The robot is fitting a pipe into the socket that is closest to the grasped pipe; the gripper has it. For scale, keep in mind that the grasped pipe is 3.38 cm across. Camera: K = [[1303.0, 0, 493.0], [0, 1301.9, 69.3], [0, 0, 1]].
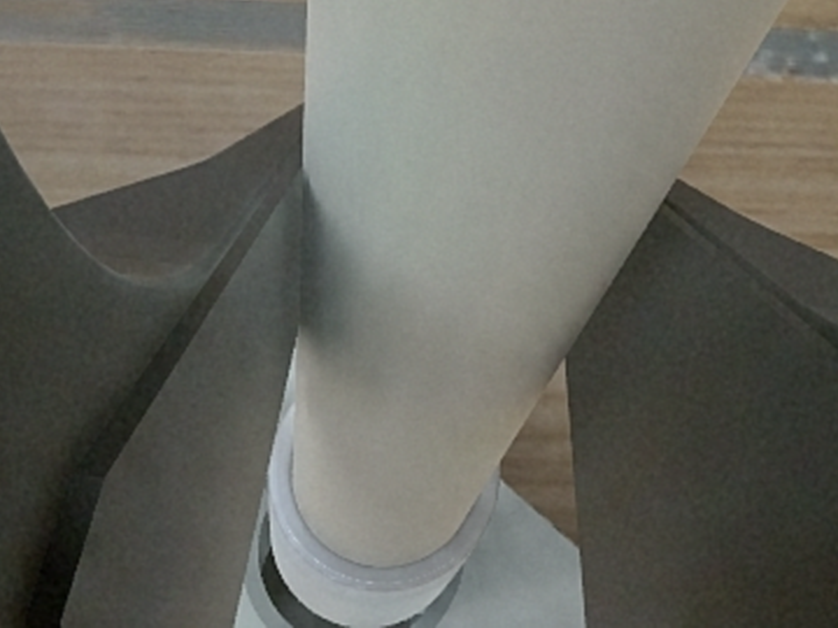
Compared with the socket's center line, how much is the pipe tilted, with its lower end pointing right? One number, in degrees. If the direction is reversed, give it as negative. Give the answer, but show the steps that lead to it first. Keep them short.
Lower end at (368, 524)
50 mm back along its center line: (389, 456)
If it were straight, that would be at (390, 442)
The difference has a component of 0.8 px left
At about 7.11 px/mm, that's 0.8 / 7.11 = 0.1 mm
Its tail end leans asin(0.1 / 50) = 0° that way
Final answer: 0
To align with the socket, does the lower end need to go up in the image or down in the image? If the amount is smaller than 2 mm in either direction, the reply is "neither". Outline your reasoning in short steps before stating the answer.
Lower end at (368, 524), socket at (354, 545)
Gap along the axis ≈ 20.8 mm
Pushed straight in, it lands at (361, 549)
Its miss has a component of 4.2 px down in the image
Scale that way ≈ 5.59 px/mm
Offset = 4.2 / 5.59 = 0.8 mm
Final answer: neither
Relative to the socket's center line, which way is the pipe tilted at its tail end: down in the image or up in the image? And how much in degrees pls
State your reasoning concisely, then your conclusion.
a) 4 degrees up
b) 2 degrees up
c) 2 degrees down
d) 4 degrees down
Lower end at (368, 524)
50 mm back along its center line: (389, 456)
If it were straight, that would be at (390, 442)
The difference has a component of 13.7 px down in the image
At about 7.13 px/mm, that's 13.7 / 7.13 = 1.9 mm
Its tail end leans asin(1.9 / 50) = 2° that way, so its lower end points up in the image
Final answer: c
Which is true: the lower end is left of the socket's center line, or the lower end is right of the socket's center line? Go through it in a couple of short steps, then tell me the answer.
Lower end at (368, 524), socket at (354, 545)
Gap along the axis ≈ 20.8 mm
Pushed straight in, it lands at (361, 549)
Its miss has a component of 7.8 px right
Scale that way ≈ 5.37 px/mm
Offset = 7.8 / 5.37 = 1.5 mm
Final answer: right
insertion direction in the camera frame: [-0.14, 0.52, 0.84]
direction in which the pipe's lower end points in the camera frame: [-0.14, 0.49, 0.86]
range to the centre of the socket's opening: 26.1 cm
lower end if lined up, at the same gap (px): (360, 519)
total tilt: 2 degrees
